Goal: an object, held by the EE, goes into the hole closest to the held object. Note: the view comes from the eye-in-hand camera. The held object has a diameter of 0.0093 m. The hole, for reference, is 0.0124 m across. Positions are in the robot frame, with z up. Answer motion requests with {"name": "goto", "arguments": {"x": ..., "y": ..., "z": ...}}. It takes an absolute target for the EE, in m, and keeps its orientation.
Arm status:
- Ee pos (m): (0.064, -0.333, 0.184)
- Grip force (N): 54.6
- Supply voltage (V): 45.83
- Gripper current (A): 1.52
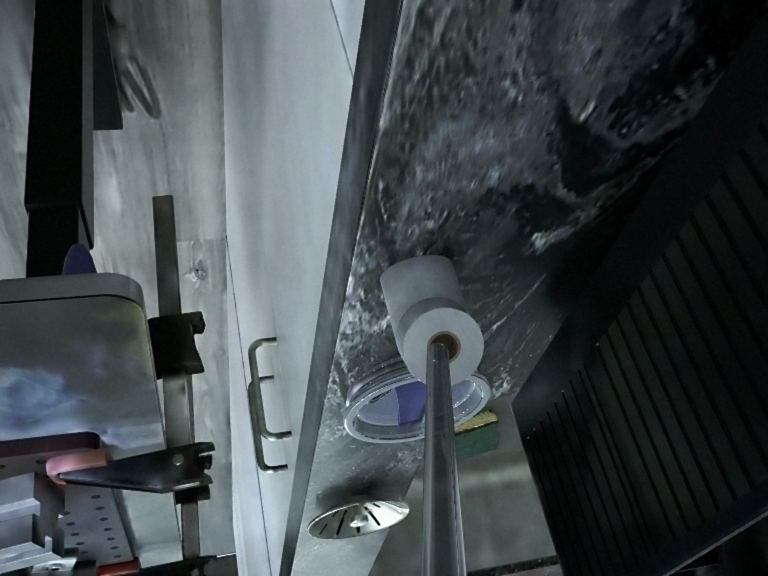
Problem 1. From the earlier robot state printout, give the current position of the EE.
(0.064, -0.333, 0.184)
